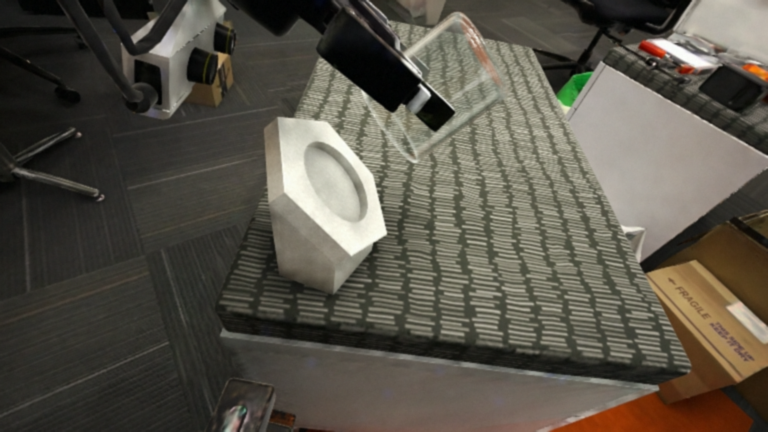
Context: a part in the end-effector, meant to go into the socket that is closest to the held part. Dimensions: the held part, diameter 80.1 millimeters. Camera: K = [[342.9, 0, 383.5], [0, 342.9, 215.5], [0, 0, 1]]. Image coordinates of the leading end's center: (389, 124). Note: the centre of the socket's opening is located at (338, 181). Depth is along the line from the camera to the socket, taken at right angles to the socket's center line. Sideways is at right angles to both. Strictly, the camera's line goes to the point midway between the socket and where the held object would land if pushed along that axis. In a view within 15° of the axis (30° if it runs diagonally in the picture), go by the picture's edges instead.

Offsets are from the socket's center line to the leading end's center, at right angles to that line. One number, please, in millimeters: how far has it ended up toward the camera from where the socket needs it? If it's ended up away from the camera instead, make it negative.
-10.9 mm

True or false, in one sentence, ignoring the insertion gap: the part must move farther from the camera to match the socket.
False, it must not move farther from the camera.

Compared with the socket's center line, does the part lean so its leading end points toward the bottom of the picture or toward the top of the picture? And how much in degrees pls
3° down

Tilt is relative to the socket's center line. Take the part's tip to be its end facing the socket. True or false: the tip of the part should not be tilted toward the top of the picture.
False

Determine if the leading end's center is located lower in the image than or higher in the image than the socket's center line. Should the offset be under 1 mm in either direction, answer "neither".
Higher

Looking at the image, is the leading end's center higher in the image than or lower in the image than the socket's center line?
Higher

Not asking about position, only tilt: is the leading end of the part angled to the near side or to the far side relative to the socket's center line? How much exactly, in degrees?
7° to the near side

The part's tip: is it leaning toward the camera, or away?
toward
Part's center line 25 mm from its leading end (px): (413, 106)
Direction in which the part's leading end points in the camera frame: [-0.79, 0.51, 0.33]
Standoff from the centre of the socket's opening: 67.5 mm
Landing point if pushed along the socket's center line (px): (333, 163)
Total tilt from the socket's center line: 8°
